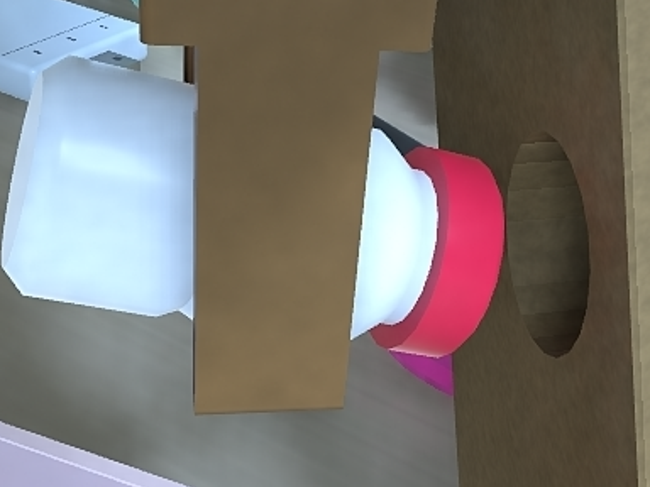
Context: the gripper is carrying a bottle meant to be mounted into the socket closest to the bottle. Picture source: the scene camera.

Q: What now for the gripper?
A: Tilt the bottle's tail end 15.0° toward the bottom of the picture and 8.9° away from the viewer, pivoting on its leading end. Shift the bottle 3.2 mm away from the viewer. Then push it straight in.
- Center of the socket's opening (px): (544, 244)
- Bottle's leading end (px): (459, 258)
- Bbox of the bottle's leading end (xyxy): [417, 160, 508, 357]
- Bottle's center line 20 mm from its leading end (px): (276, 221)
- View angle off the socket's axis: 69.2°
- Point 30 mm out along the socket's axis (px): (269, 268)
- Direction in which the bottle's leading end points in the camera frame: [0.90, 0.17, 0.40]
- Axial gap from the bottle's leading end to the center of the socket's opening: 10.6 mm
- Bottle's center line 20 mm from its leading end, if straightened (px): (267, 275)
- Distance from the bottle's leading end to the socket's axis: 3.3 mm
